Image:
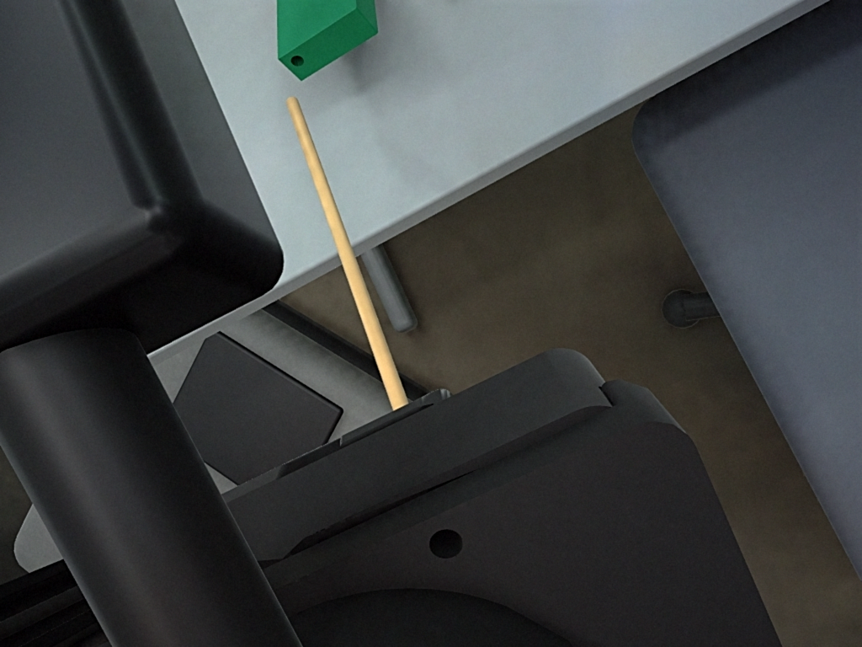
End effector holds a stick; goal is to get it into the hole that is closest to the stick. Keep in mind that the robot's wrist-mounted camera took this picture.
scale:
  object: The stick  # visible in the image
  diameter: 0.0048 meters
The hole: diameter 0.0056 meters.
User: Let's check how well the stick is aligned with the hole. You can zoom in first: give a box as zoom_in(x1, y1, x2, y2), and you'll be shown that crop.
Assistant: zoom_in(170, 0, 400, 230)
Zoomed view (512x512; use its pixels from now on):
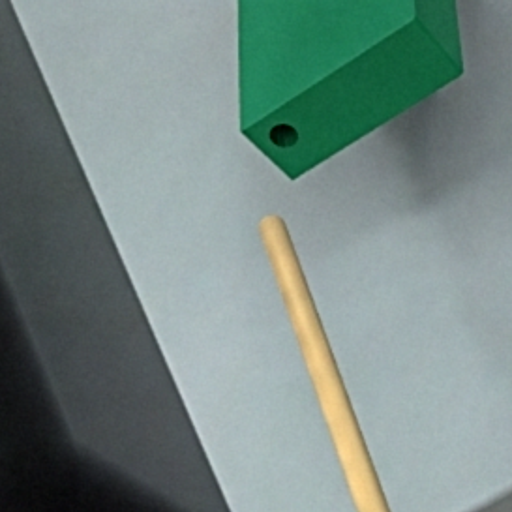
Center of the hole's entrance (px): x=283, y=135
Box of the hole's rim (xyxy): [269, 124, 298, 147]
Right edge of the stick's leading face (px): x=285, y=224
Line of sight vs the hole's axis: 41°
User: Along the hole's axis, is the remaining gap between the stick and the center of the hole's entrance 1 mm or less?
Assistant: No
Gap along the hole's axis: 32.3 mm
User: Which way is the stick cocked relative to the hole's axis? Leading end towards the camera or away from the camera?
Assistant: Away
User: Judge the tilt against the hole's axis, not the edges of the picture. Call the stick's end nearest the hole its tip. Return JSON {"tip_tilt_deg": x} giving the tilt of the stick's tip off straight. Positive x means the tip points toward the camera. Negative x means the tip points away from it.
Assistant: {"tip_tilt_deg": -7}
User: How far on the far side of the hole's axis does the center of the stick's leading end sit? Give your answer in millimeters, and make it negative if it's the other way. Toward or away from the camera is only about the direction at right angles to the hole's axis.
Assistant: -8.0
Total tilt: 14°
